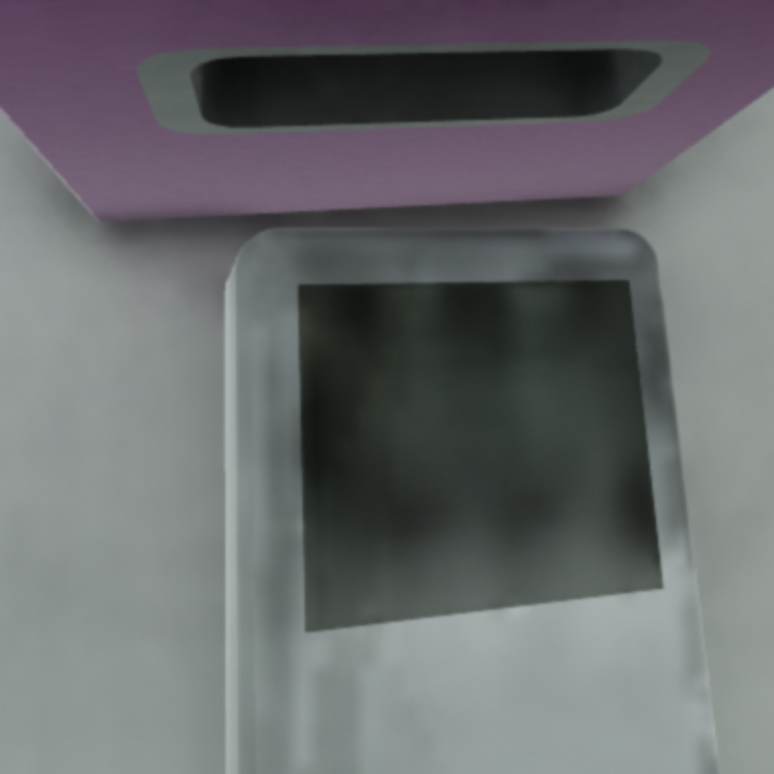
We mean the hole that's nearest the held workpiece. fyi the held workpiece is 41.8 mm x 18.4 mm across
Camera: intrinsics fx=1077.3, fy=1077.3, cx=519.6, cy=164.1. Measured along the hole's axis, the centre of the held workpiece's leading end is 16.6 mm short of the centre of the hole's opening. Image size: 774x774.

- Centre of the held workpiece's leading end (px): (442, 241)
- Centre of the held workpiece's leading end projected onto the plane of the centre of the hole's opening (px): (430, 85)
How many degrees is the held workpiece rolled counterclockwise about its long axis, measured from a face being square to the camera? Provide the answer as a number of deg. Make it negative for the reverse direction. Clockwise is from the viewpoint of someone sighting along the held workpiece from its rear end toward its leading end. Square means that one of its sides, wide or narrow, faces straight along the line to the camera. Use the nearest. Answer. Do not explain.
-16
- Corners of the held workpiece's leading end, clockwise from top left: (247, 220), (655, 222), (592, 258), (231, 260)
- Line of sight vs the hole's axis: 73°
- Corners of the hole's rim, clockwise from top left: (185, 57), (676, 48), (609, 115), (204, 129)
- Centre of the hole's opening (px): (428, 90)
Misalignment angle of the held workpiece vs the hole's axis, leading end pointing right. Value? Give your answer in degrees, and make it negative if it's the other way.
1
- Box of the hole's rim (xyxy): [185, 48, 676, 129]
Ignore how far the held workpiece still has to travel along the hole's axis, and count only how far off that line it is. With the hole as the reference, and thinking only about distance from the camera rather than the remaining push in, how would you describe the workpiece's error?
Closer to the camera than the target
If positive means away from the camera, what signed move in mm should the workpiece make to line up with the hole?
+1.9 mm
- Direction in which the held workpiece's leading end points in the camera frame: [-0.08, -0.95, 0.29]
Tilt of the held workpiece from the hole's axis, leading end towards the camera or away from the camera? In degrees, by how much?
4° away
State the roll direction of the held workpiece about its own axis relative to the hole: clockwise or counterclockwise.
Clockwise
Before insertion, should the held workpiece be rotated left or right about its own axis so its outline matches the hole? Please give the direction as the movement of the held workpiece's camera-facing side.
Left
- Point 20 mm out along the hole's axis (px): (442, 277)
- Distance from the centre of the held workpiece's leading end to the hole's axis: 1.9 mm
